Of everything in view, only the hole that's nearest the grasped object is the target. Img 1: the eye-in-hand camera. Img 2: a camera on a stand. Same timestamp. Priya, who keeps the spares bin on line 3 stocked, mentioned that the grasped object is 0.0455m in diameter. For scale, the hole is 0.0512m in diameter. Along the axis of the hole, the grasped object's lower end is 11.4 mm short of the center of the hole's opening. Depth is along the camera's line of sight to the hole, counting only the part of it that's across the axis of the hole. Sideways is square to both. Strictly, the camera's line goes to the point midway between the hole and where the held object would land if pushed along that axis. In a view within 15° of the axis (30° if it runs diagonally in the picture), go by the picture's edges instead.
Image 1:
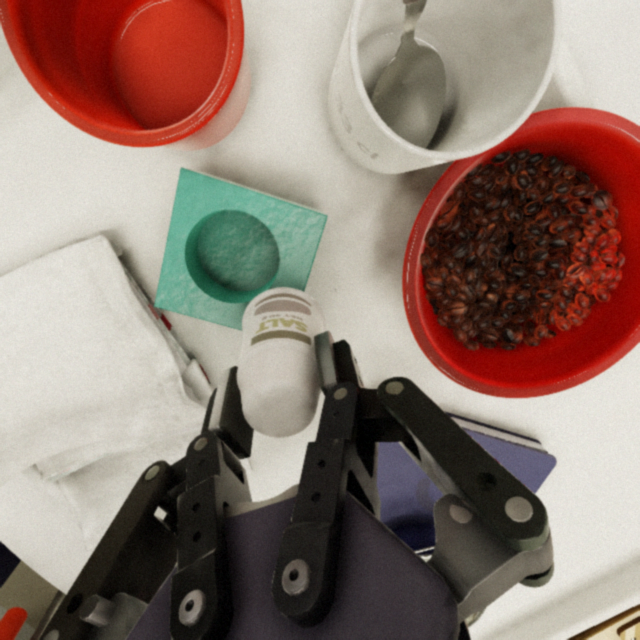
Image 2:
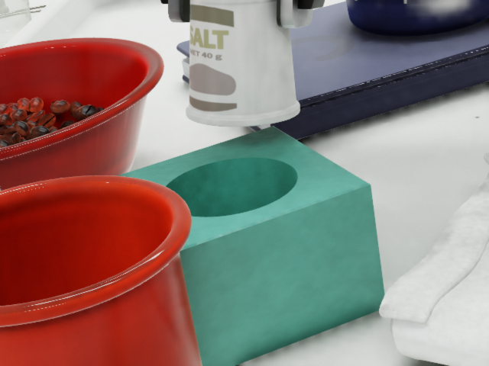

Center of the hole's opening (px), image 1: [232, 258]
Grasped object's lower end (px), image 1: [284, 325]
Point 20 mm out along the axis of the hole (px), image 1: [225, 264]
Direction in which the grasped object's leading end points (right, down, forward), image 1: [-0.06, -0.47, 0.88]
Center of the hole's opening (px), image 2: [229, 185]
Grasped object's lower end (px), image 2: [243, 112]
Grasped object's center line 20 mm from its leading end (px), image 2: [241, 63]
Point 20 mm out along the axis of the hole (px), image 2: [220, 136]
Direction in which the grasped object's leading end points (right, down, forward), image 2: [0.04, 0.96, 0.29]
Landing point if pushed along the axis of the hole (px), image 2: [247, 139]
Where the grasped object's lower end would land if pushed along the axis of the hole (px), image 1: [285, 318]
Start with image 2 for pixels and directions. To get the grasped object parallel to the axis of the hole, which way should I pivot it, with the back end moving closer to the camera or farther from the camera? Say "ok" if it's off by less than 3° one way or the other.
Closer
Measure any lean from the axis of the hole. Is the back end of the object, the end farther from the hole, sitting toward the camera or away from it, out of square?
Away from it
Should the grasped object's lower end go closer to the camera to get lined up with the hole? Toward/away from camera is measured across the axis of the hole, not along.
Yes
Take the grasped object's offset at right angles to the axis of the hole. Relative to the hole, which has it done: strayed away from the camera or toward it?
away
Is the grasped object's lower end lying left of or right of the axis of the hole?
Right
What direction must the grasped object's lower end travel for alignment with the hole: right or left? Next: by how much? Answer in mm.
10 mm left
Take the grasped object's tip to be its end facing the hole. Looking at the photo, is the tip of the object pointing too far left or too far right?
It's pointing too far left.
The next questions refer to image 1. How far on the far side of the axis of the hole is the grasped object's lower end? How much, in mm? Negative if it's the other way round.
20
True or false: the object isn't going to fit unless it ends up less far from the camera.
True
